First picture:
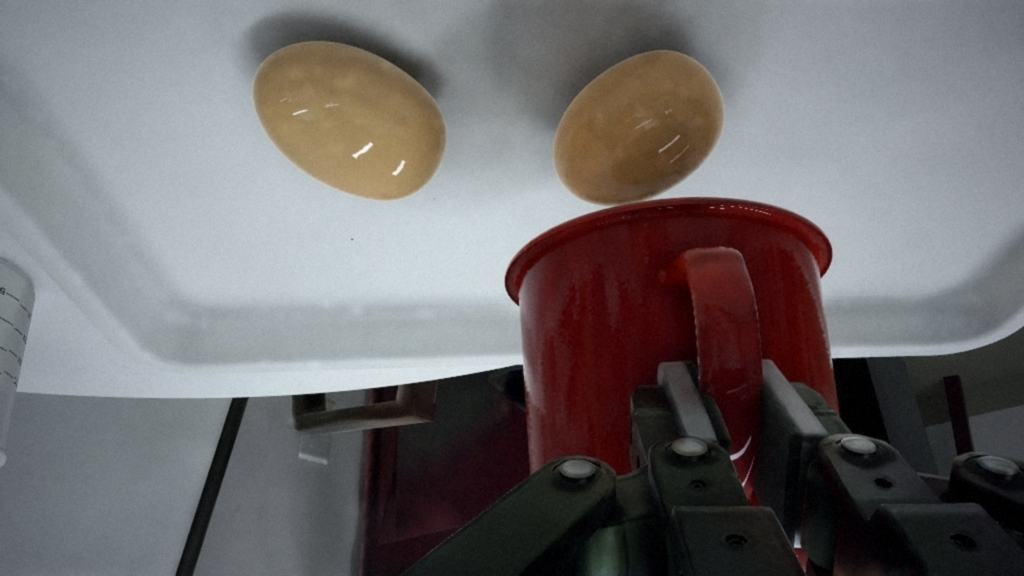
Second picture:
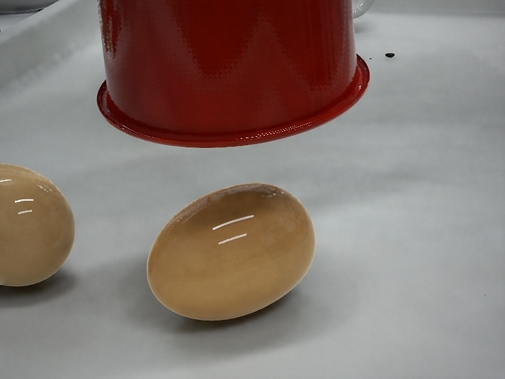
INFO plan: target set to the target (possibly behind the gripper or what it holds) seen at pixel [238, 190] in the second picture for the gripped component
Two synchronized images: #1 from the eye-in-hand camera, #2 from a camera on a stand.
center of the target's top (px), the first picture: [649, 181]
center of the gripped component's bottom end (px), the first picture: [661, 268]
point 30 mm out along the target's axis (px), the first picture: [661, 261]
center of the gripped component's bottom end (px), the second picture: [233, 91]
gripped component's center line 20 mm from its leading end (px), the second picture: [227, 35]
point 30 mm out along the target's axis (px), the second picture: [234, 108]
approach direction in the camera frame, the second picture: [0.04, 0.93, 0.37]
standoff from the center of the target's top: 34.9 mm
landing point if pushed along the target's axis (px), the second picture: [237, 186]
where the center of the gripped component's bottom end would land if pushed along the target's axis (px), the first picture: [646, 173]
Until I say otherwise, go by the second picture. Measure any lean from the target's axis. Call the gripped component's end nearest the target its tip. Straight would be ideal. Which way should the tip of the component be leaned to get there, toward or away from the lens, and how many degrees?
Toward the lens, 7°
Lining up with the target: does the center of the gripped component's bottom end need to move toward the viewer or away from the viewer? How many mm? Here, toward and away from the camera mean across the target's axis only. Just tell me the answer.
4.1 mm toward
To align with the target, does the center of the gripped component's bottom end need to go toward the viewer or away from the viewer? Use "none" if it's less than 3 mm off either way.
toward
